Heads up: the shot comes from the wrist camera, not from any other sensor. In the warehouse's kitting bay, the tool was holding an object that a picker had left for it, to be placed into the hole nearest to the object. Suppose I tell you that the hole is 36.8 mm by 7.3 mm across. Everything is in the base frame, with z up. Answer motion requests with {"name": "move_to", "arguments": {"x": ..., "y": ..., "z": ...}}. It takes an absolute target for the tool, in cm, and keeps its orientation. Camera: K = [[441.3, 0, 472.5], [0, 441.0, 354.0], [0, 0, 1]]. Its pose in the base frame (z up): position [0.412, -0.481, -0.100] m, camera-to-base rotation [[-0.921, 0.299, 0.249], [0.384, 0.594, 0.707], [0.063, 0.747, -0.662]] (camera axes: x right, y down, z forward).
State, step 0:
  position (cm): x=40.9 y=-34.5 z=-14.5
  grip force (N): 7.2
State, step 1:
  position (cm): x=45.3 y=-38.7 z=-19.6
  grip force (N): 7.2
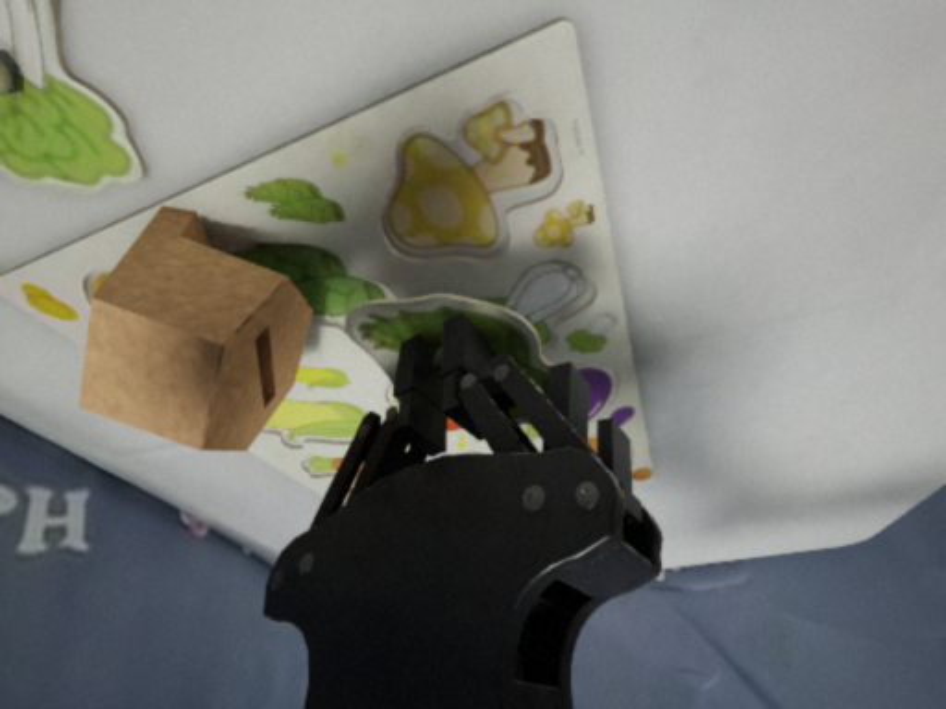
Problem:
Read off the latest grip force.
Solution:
7.2 N
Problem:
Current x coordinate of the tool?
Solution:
45.3 cm
